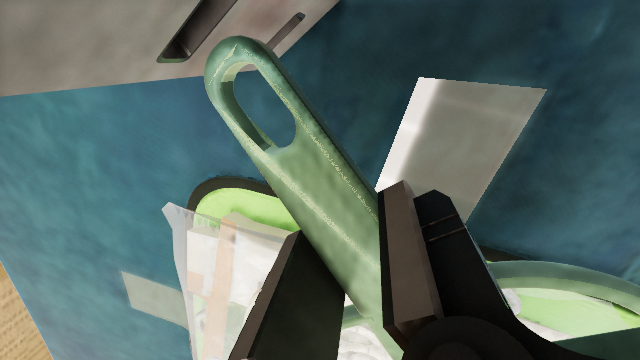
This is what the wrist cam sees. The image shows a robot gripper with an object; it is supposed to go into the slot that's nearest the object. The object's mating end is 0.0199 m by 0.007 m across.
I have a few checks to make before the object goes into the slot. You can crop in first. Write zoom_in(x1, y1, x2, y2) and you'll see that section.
zoom_in(40, 0, 380, 340)
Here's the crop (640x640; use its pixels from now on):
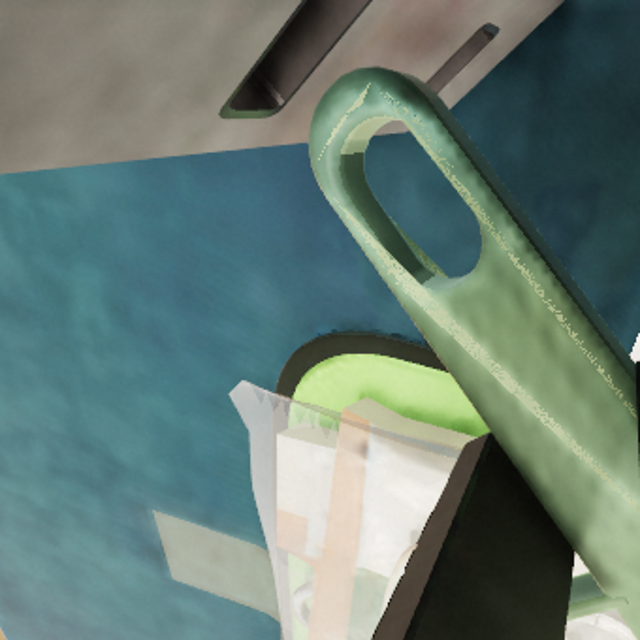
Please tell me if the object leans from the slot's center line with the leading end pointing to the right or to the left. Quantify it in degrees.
4° right
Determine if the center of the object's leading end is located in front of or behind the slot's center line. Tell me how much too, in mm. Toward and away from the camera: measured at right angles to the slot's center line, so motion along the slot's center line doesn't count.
0.4 mm in front
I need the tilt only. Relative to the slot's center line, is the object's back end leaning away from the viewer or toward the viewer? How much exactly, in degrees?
2° toward
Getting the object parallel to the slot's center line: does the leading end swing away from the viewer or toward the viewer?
toward
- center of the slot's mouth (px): [303, 46]
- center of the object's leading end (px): [342, 87]
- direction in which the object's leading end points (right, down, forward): [-0.55, -0.81, -0.20]
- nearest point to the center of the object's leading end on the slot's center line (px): [338, 91]
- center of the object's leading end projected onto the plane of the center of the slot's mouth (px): [307, 41]
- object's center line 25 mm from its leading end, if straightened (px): [471, 256]
